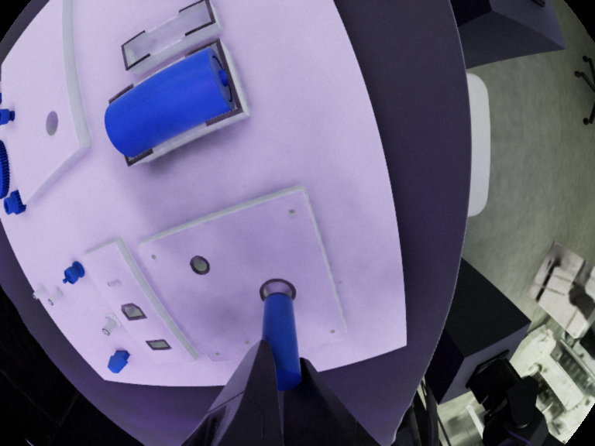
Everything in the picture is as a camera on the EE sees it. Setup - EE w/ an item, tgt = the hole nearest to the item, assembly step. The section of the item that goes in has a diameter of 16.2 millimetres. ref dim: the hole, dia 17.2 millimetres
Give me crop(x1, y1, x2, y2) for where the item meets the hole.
crop(180, 240, 370, 430)
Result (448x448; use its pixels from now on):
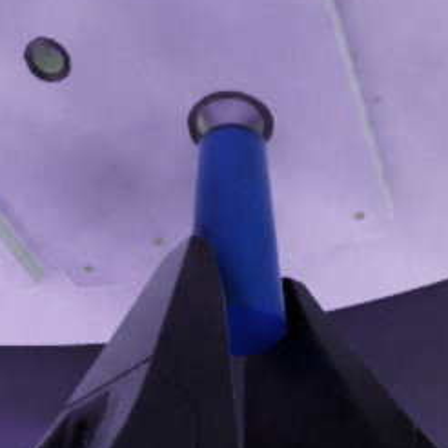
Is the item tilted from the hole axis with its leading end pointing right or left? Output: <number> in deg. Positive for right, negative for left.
-2
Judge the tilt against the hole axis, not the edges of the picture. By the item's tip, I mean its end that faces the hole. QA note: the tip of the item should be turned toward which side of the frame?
Right
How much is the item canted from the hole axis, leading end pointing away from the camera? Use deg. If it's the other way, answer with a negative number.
1
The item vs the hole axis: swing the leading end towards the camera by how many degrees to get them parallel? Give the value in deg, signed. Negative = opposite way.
1
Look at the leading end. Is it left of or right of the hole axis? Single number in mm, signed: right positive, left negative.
1
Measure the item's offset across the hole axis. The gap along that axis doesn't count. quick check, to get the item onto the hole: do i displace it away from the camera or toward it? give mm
away from the camera, 5 mm
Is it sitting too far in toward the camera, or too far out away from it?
Too far in toward the camera
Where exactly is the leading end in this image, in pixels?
(232, 150)
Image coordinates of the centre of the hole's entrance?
(230, 126)
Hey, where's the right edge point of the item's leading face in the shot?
(267, 151)
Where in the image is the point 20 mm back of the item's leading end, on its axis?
(233, 211)
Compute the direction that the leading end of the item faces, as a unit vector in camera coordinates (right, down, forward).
[-0.08, -0.33, 0.94]
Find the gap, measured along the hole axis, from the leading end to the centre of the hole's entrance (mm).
15
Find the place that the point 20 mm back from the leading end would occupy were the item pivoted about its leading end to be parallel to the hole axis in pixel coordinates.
(229, 212)
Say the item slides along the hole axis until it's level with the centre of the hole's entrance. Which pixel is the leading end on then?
(234, 111)
